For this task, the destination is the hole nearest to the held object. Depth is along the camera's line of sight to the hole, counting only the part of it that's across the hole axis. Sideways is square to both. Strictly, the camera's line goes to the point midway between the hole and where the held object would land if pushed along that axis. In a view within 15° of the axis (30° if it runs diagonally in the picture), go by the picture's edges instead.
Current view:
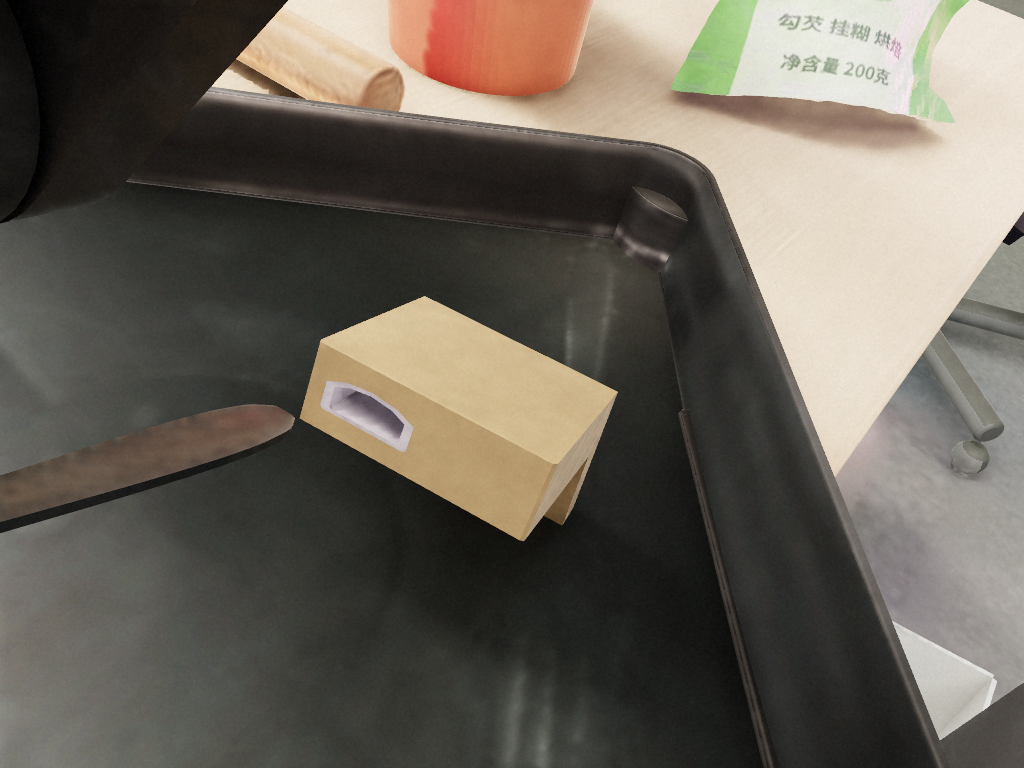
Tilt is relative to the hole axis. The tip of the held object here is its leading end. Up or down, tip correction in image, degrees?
Up 6°
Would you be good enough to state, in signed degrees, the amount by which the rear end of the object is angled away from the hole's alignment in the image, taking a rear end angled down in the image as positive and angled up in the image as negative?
-6°
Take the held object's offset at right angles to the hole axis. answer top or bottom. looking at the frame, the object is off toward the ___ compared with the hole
top
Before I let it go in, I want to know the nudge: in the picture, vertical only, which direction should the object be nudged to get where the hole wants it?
Down
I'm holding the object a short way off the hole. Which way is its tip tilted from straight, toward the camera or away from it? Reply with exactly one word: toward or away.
away
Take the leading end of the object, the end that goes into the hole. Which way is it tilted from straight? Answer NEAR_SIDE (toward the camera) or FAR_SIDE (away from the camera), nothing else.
FAR_SIDE
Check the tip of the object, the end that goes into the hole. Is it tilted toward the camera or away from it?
Away from it
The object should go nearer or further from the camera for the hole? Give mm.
Nearer, 7.9 mm.
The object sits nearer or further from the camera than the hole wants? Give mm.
Further, 7.9 mm.
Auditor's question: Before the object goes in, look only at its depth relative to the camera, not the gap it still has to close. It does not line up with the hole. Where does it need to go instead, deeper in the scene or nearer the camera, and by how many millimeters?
Nearer the camera, 7.9 mm
